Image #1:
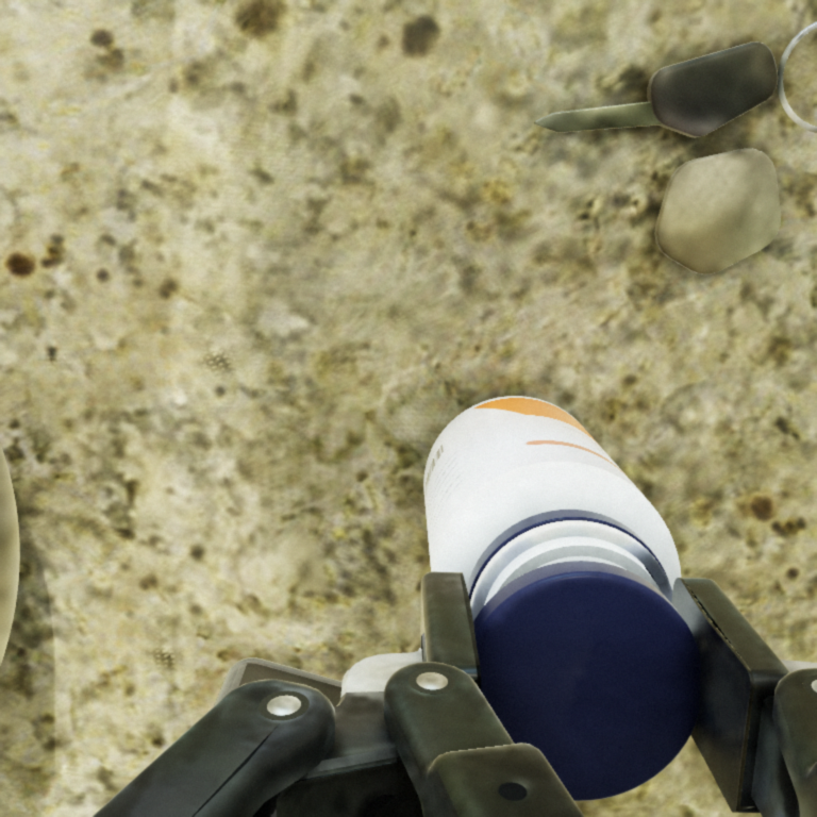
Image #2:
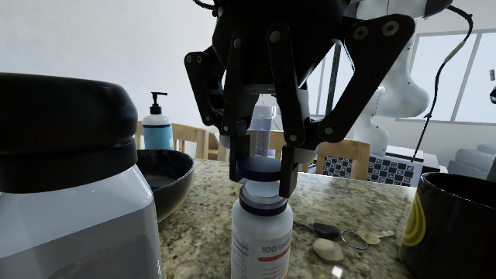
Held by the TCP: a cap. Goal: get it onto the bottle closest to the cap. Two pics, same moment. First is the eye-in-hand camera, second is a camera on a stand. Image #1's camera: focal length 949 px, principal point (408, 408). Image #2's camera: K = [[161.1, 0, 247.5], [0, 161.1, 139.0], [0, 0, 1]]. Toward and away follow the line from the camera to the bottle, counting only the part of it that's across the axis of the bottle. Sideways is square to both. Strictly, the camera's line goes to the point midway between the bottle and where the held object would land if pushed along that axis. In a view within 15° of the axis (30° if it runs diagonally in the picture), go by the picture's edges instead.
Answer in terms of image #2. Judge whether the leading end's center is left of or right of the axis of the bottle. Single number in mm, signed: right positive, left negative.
-2.8
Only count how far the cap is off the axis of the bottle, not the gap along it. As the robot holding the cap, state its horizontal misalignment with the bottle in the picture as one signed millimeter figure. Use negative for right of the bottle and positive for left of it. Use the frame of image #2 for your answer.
+2.8 mm
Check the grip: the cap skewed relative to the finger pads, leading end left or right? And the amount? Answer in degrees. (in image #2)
Hard to tell from this view: somewhere between 24 degrees left and 4 degrees right. I'd look again from closer, or from another side.
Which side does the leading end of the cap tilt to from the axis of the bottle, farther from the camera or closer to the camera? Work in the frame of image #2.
Closer
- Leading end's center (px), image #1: (576, 673)
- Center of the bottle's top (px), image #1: (577, 633)
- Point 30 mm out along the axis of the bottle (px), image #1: (615, 721)
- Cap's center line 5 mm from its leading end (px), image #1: (581, 686)
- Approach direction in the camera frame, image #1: [-0.01, -0.19, 0.98]
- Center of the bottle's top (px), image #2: (263, 186)
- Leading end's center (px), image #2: (260, 171)
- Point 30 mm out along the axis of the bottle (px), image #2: (265, 150)
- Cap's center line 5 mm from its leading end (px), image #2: (261, 164)
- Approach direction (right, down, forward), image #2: [-0.03, 0.97, 0.23]
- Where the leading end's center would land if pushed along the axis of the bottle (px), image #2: (260, 186)
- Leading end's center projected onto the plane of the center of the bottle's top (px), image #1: (562, 639)
